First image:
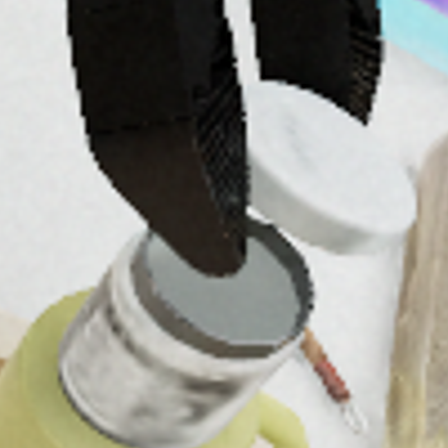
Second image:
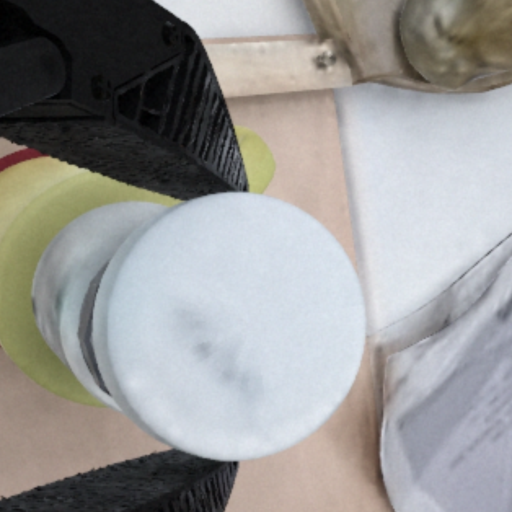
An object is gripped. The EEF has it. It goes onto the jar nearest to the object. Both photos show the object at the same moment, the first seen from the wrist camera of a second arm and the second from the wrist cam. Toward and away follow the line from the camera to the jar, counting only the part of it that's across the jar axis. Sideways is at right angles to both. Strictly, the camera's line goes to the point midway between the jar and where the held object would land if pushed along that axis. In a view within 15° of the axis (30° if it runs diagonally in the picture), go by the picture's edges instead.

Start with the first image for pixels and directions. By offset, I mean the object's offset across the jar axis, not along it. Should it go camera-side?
Yes.
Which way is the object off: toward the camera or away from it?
Away from the camera, 9 mm.
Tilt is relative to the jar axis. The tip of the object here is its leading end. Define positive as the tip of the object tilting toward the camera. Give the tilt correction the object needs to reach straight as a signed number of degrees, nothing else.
-12
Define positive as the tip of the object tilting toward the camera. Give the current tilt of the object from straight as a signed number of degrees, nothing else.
12
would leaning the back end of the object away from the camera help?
no
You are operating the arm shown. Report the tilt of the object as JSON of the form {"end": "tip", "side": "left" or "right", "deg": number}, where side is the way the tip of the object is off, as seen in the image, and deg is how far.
{"end": "tip", "side": "left", "deg": 2}
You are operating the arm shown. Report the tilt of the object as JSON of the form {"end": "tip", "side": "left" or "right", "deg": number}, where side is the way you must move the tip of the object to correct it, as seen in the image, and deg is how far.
{"end": "tip", "side": "right", "deg": 2}
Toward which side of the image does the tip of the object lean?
Left
